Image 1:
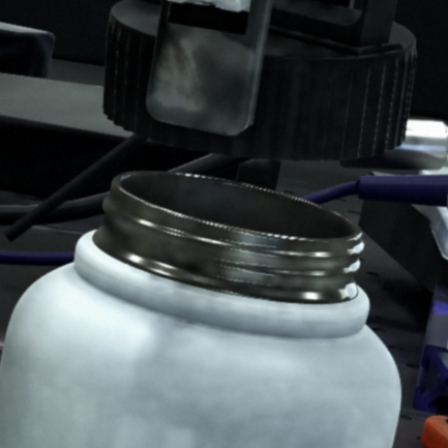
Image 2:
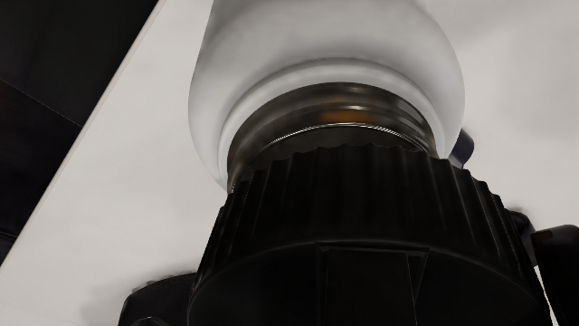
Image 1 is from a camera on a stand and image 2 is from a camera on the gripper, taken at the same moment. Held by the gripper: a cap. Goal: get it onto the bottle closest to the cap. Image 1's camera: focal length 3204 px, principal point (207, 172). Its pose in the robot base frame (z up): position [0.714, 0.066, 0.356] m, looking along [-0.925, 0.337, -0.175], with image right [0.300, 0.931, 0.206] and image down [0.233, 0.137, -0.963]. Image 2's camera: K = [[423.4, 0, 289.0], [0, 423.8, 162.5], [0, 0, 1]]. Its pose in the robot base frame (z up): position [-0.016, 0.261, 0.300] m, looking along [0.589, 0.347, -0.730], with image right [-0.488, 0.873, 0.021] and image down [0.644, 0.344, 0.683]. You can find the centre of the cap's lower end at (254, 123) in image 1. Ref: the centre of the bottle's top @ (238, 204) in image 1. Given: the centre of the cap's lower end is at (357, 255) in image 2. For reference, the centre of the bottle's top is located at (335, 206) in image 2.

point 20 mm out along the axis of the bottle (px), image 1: (256, 117)
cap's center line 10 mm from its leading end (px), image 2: (358, 292)
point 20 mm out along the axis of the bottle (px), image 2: (343, 270)
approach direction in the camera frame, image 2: [-0.02, -0.68, 0.73]
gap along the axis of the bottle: 1.78 cm
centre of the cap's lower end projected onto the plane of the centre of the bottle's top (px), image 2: (348, 199)
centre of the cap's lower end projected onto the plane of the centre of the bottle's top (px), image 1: (237, 200)
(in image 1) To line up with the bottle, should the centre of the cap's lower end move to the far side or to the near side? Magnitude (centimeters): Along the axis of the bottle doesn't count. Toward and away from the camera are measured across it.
0.45 cm to the near side
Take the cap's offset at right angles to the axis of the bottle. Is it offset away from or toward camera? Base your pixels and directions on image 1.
Away
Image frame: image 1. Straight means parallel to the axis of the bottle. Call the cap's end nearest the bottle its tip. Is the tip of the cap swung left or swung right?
It's swung right.
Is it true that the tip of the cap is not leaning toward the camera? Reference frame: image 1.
Yes
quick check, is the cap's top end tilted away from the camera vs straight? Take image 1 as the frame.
no
